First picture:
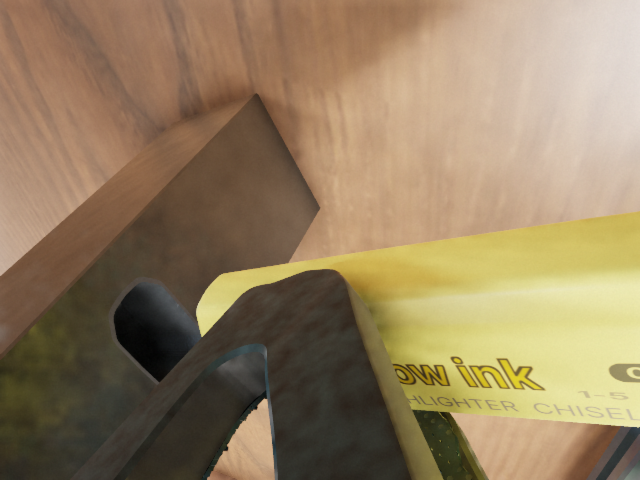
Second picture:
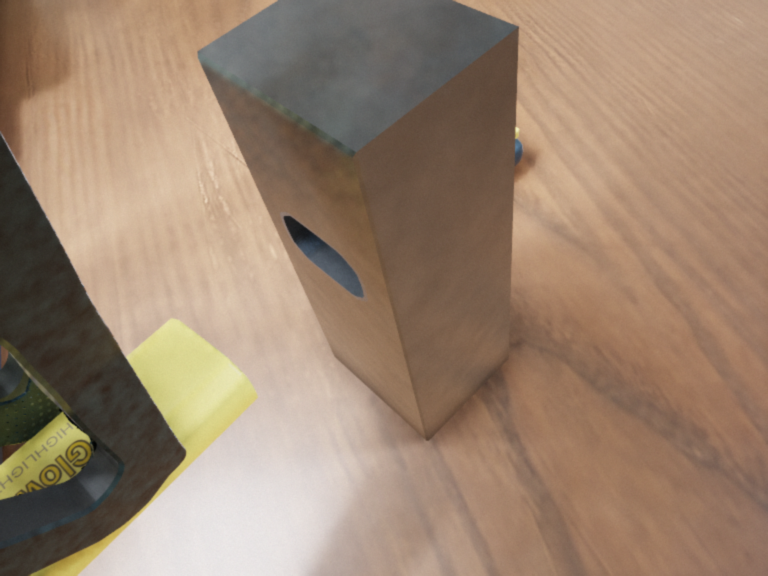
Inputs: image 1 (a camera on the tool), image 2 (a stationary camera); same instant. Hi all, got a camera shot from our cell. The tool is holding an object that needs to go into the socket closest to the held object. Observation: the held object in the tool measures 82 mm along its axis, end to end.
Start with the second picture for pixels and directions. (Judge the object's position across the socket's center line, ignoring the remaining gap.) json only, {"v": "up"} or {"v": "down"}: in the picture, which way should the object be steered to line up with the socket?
{"v": "up"}

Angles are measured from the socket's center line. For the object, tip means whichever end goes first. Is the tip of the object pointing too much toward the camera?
No

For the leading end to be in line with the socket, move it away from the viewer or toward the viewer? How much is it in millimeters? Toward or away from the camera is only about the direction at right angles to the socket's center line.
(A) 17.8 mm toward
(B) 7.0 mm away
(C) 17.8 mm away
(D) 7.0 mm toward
B
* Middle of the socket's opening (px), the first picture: (163, 336)
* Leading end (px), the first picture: (250, 336)
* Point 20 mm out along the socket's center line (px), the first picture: (229, 336)
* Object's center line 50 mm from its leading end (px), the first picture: (557, 327)
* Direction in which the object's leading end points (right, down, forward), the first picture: [-0.74, 0.15, 0.65]
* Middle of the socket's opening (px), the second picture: (322, 256)
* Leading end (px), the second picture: (214, 356)
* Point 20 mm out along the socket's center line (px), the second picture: (253, 313)
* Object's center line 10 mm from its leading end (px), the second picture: (174, 393)
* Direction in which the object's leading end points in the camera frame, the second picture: [0.63, -0.64, 0.43]
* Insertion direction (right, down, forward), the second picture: [0.71, -0.63, 0.31]
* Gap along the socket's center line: 32.0 mm
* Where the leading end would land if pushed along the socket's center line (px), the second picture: (334, 256)
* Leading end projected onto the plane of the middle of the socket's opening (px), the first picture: (135, 336)

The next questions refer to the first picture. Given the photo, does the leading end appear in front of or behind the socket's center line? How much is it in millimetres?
In front, 7.3 mm

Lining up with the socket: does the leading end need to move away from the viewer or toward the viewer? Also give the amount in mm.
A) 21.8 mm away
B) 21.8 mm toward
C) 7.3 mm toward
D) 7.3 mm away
D
